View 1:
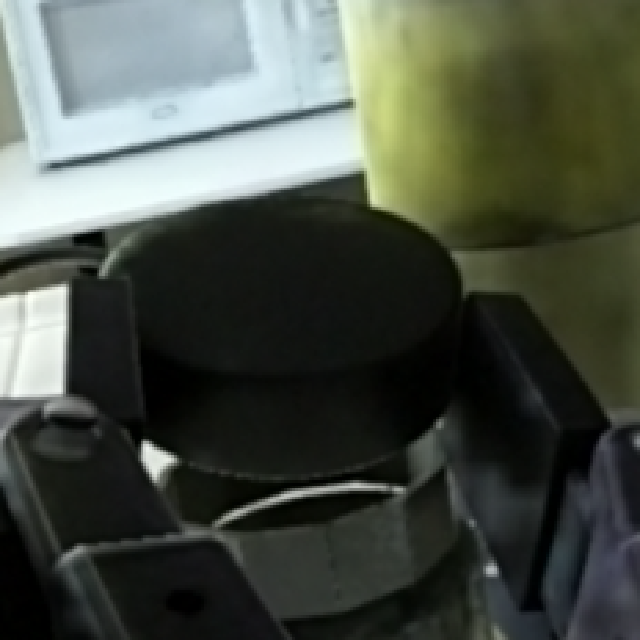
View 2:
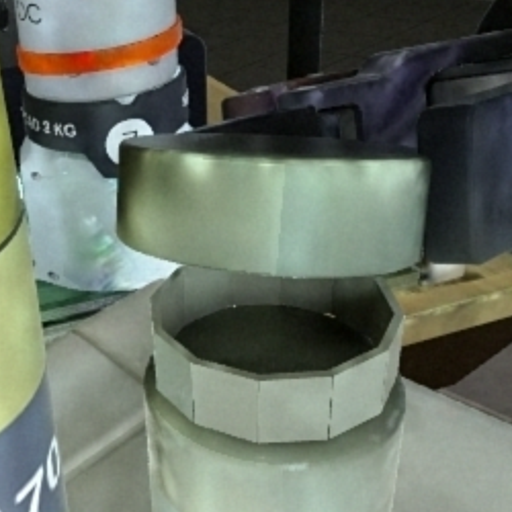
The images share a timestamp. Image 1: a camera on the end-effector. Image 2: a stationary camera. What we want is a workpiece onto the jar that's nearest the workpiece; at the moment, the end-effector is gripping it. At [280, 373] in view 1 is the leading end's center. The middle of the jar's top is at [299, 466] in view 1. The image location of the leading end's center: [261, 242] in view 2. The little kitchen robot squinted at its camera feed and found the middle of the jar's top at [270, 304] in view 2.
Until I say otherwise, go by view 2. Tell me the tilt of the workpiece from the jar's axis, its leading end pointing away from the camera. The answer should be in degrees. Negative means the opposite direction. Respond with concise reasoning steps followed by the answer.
If it were straight, the workpiece would be seen about 61° from end-on
It's seen about 79° from end-on
Its rear end leans 79 - 61 = 18° further from the camera, so its leading end points nearer to the camera
Final answer: -18
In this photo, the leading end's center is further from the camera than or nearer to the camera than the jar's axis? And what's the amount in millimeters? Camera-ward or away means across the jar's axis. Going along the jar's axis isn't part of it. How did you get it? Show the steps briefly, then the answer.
View 2: leading end at [261, 242], jar at [270, 304]
View 1: leading end at [280, 373], jar at [299, 466]
Let g be the gap along the axis, d the offset away from view 2's camera, and s the offset to the right in view 2
s ≈ -1.5 mm
In view 2 it looks 9.2 mm out along the axis: 0.84 g + 0.54 d = 9.2
In view 1 it looks 12.0 mm out along the axis: 0.92 g - 0.3 d - 0.26 s = 12.0
Solving: g = 12.1 mm, d = -1.7 mm
Final answer: 1.7 mm nearer
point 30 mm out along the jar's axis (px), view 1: [255, 241]
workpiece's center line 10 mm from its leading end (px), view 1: [280, 305]
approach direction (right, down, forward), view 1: [0.21, 0.97, 0.11]
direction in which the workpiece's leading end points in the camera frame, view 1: [0.08, 0.92, 0.39]
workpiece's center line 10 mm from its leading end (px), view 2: [267, 174]
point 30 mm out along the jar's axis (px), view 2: [274, 121]
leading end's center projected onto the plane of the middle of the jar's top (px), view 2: [260, 310]
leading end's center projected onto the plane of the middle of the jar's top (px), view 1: [297, 459]
